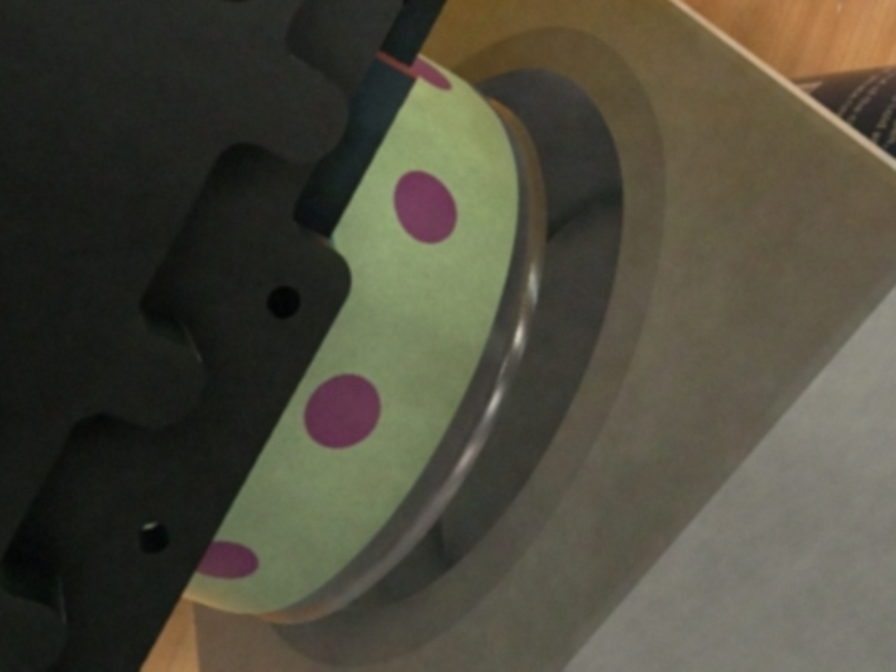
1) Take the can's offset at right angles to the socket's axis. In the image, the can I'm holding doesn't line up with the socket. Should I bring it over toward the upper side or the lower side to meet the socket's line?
upper
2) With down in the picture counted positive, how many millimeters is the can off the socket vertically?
6.5 mm
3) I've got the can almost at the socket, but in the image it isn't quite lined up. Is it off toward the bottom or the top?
bottom
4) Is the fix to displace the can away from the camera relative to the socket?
No
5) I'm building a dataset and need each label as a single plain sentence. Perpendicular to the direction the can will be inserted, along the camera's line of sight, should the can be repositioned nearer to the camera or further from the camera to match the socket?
It should be repositioned nearer to the camera.
